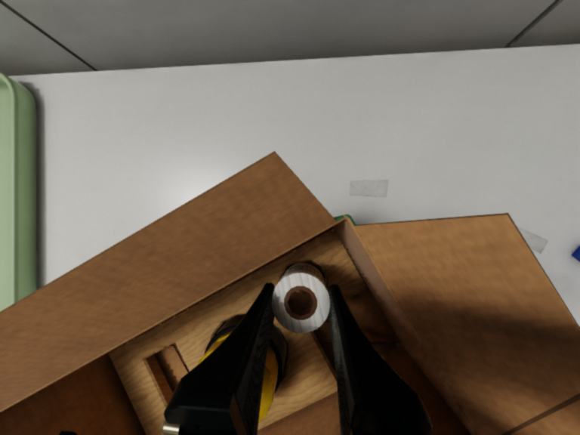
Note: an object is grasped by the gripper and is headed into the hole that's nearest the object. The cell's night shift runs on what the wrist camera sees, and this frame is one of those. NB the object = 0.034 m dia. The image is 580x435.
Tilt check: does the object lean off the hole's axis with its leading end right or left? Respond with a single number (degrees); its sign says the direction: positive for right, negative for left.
+0.4

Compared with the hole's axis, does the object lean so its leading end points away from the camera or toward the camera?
away

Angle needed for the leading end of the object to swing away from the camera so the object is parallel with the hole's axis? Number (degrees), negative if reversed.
-3.6

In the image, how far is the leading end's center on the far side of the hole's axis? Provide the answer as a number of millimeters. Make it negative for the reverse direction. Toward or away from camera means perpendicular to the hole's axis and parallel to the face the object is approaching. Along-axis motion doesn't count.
-0.3
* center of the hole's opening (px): [303, 284]
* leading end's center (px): [302, 285]
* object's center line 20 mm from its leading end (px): [302, 291]
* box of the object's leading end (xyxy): [281, 263, 324, 307]
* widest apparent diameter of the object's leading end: 44 px
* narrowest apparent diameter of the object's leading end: 43 px
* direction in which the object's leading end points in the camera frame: [0.09, 0.09, 0.99]

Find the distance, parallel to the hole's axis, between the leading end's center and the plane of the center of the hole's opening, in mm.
Unclear at this size: roughly 0 to 15 mm. A closer look would settle it.
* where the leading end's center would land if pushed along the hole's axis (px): [303, 283]
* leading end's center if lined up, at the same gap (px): [303, 285]
